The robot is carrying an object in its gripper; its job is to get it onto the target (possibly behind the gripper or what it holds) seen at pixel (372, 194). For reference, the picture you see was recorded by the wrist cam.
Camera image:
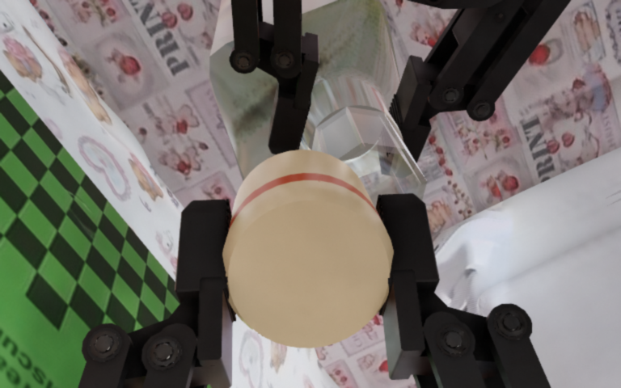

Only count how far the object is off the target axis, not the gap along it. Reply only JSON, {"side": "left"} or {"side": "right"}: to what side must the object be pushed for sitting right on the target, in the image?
{"side": "right"}

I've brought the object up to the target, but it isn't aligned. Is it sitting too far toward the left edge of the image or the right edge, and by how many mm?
The left edge, 16 mm

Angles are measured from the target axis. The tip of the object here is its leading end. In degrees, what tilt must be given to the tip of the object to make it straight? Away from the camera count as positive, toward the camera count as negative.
-6°

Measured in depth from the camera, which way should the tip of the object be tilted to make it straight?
Toward the camera
